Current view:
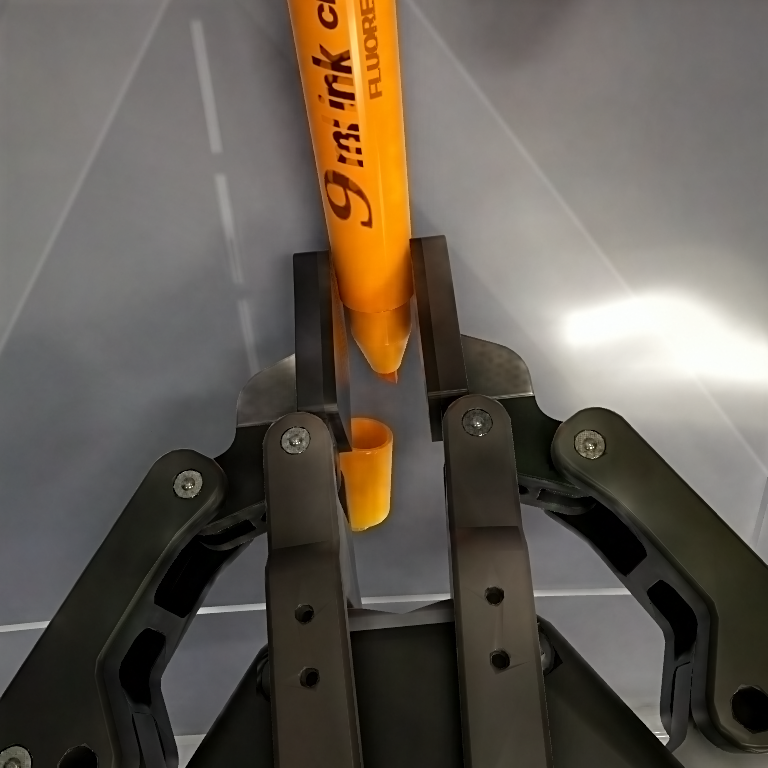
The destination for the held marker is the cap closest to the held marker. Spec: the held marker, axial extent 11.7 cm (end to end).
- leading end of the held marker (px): (390, 380)
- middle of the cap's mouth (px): (362, 433)
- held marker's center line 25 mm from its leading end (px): (380, 295)
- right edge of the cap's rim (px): (388, 436)
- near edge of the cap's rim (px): (360, 449)
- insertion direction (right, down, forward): [-0.08, 0.86, 0.50]
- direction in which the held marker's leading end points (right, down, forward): [0.10, 0.75, 0.65]
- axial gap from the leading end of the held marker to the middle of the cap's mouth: 19.5 mm
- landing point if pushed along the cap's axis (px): (383, 445)
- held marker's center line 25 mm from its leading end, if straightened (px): (399, 285)

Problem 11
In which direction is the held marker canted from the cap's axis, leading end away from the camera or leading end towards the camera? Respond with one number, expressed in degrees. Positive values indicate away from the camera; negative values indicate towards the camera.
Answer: 10.9

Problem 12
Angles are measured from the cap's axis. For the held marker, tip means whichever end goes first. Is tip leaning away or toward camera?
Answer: away

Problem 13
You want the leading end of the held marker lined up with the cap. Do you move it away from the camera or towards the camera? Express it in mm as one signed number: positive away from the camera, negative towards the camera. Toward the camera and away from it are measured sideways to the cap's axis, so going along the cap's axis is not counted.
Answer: 4.6

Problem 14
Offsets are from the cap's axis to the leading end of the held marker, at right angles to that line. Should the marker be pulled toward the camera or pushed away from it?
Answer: pushed

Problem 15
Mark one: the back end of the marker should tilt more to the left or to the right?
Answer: right

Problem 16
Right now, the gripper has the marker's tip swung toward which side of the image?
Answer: Right

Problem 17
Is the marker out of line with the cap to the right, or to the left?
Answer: right

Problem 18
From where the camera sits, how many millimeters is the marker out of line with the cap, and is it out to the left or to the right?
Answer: 5.8 mm, to the right
